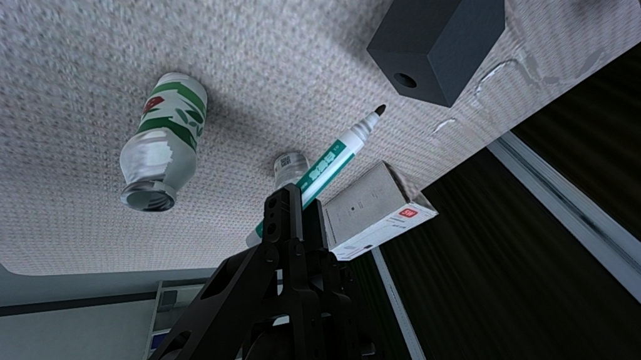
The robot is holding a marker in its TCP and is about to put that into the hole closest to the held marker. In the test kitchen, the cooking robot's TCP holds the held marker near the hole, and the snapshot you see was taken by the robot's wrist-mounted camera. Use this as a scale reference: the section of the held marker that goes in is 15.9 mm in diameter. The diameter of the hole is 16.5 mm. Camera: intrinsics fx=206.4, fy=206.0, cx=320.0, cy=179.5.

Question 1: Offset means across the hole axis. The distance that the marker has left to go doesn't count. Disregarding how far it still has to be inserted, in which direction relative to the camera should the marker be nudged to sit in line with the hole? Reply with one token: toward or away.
away
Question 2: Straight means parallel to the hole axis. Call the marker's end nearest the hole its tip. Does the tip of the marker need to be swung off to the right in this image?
No.
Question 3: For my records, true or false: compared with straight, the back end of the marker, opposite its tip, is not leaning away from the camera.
True
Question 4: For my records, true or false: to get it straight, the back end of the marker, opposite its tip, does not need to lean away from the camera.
False
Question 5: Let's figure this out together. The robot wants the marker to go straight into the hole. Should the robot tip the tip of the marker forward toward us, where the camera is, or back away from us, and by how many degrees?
Forward toward us, 6 degrees.
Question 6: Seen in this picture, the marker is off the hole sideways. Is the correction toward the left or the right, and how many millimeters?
Toward the right, 3 mm
